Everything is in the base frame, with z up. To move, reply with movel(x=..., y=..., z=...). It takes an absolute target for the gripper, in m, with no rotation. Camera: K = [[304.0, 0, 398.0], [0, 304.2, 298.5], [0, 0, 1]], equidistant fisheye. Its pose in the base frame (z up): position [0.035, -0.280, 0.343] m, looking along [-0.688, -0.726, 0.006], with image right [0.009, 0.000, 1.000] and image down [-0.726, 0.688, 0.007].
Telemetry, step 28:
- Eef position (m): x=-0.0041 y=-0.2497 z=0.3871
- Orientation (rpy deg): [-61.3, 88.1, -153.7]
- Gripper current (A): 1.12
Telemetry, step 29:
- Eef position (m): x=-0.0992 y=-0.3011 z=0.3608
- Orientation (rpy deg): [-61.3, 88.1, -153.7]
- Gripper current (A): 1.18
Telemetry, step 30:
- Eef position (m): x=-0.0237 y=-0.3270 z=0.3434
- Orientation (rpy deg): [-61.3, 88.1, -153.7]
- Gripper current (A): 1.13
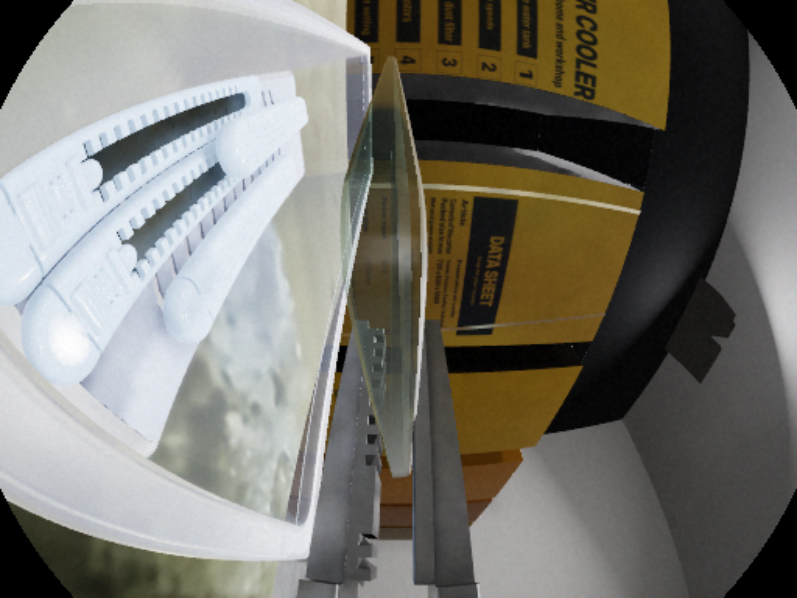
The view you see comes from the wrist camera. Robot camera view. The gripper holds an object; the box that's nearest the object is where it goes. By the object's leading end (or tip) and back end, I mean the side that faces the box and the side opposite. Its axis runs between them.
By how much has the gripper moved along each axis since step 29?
x=0.0755 y=-0.0259 z=-0.0174
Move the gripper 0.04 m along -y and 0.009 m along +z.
movel(x=-0.0237, y=-0.3670, z=0.3524)
